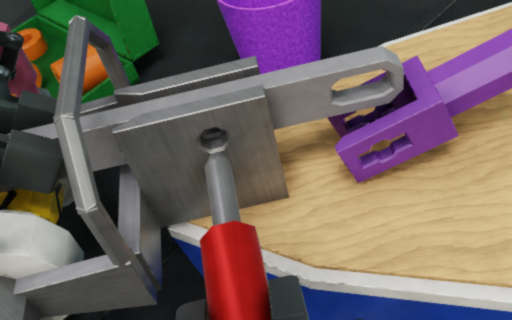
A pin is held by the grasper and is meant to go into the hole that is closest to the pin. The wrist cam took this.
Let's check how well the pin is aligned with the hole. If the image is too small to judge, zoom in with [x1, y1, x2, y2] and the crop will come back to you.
[140, 110, 270, 240]
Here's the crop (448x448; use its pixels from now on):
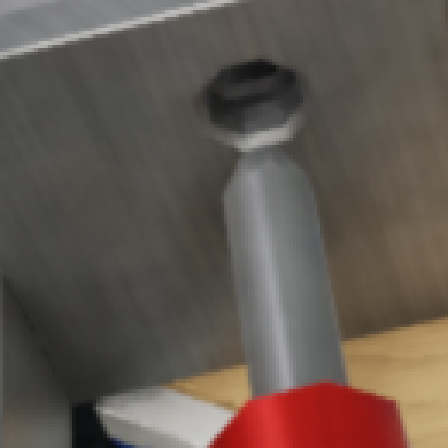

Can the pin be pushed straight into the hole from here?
No. Move the pin 0.17 cm toward the camera. Then push it straight in.

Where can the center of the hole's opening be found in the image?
(254, 104)

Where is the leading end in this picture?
(262, 159)

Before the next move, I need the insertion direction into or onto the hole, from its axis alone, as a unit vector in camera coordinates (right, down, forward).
[-0.13, -0.71, 0.69]

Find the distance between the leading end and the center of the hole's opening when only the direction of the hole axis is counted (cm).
0.59 cm

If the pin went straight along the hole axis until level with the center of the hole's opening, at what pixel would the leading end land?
(257, 117)

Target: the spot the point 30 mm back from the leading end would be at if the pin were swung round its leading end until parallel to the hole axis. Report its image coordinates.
(293, 411)

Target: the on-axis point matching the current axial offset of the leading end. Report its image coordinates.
(259, 147)
